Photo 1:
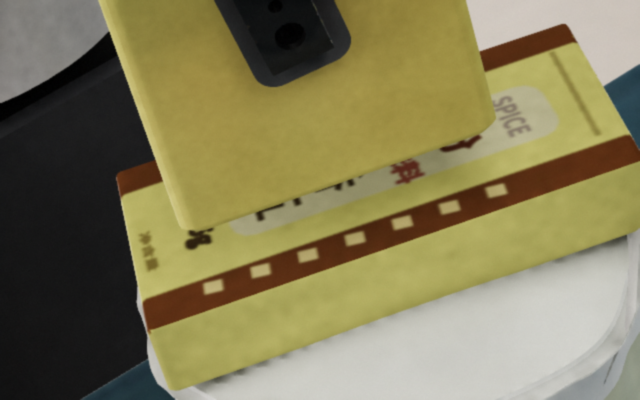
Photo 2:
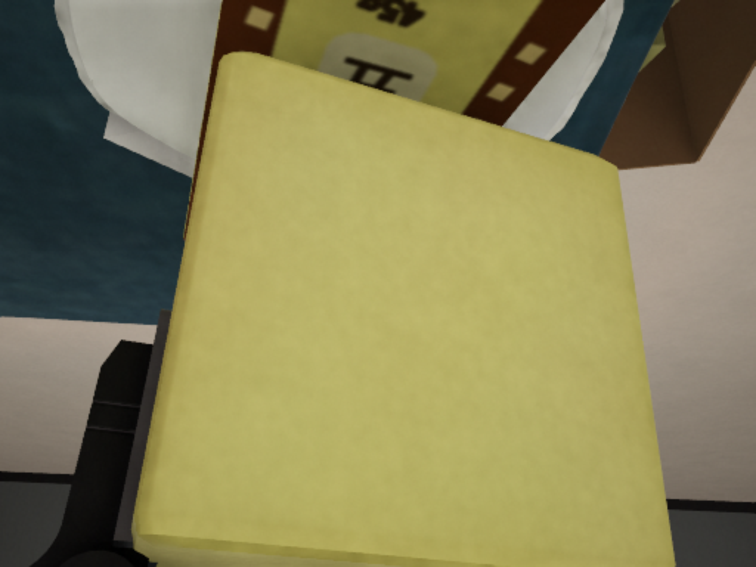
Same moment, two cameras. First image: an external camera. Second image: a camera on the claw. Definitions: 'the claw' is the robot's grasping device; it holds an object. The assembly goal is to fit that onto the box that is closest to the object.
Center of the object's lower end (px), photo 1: [310, 99]
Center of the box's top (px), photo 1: [367, 167]
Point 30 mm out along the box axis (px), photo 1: [337, 69]
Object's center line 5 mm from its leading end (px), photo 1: [304, 83]
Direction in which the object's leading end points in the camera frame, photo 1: [0.25, 0.74, 0.63]
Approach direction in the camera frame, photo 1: [0.24, 0.74, 0.62]
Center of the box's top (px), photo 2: [336, 150]
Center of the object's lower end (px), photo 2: [371, 211]
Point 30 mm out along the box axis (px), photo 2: [324, 265]
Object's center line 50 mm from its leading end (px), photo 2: [355, 449]
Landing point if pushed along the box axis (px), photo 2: [376, 138]
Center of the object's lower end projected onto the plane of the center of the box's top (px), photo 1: [329, 161]

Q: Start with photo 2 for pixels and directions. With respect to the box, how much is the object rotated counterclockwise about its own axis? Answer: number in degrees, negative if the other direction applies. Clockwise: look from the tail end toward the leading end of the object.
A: 1

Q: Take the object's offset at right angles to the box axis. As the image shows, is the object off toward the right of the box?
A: Yes

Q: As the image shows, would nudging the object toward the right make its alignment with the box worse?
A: Yes

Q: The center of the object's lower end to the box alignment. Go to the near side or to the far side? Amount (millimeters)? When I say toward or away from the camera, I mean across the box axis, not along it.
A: Far side, 6 mm

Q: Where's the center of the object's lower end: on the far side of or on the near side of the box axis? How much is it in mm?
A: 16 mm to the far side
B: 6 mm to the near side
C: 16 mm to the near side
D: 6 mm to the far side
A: B

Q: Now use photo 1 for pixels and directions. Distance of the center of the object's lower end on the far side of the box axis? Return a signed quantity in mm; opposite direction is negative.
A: 7

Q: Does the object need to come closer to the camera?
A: Yes.
